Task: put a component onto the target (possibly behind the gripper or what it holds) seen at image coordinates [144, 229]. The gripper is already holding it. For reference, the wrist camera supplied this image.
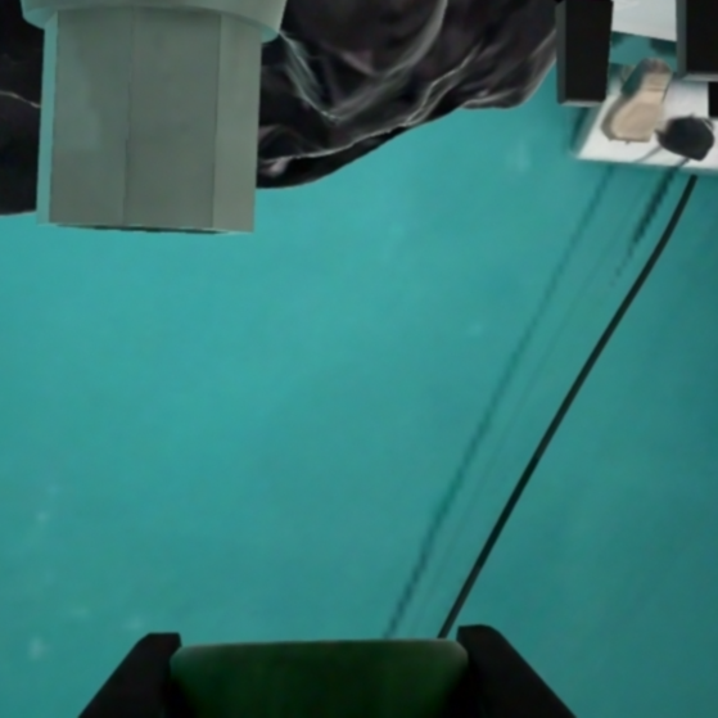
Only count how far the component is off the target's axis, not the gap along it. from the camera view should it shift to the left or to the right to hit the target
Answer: to the left
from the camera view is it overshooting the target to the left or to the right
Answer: to the right
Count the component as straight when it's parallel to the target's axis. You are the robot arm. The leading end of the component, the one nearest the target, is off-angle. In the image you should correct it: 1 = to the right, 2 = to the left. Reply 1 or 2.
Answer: 1
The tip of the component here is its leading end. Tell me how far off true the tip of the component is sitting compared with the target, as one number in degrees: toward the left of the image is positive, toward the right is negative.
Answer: 3°
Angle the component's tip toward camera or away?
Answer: toward
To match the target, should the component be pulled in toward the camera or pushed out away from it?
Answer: Pushed out
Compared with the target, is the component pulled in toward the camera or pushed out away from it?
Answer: Pulled in
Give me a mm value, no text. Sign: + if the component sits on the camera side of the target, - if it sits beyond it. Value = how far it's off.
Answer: 8
